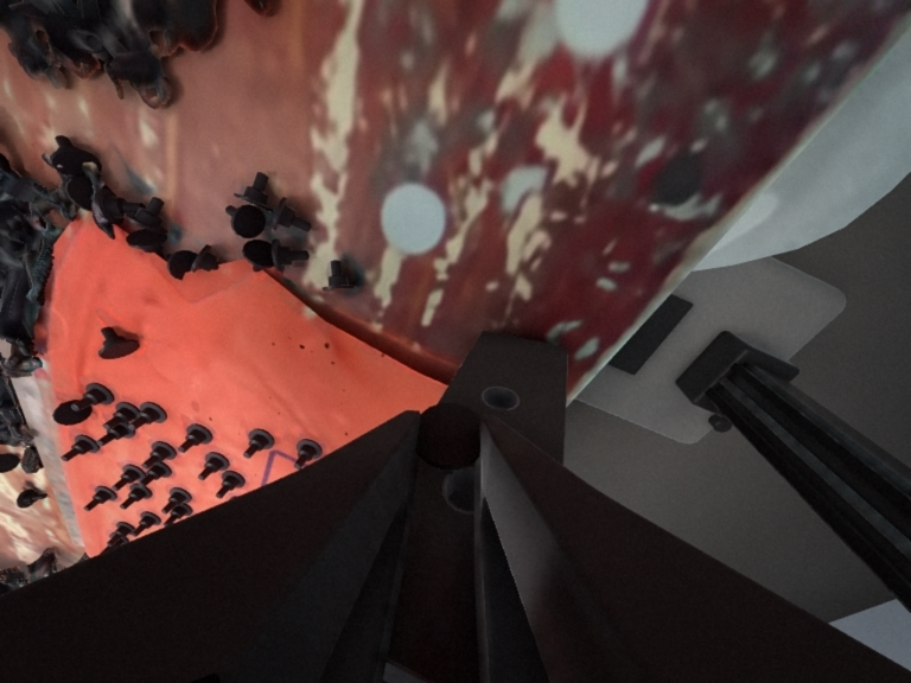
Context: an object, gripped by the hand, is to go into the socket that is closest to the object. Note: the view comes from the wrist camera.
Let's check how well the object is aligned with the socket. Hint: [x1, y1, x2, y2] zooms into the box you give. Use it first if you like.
[340, 370, 510, 540]
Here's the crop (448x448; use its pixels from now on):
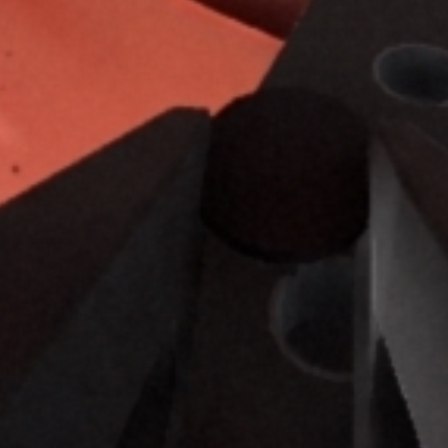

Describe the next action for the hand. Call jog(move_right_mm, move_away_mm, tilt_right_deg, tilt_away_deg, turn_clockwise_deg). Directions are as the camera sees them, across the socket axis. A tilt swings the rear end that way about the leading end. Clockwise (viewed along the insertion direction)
jog(5.6, 1.8, -1, 12, 0)

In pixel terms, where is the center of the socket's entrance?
(340, 313)

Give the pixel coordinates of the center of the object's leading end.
(279, 256)

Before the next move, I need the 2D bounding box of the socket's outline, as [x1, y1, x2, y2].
[276, 261, 404, 373]

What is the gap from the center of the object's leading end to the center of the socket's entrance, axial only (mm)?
8.3 mm

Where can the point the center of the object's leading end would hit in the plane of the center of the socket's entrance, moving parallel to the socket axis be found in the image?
(274, 322)
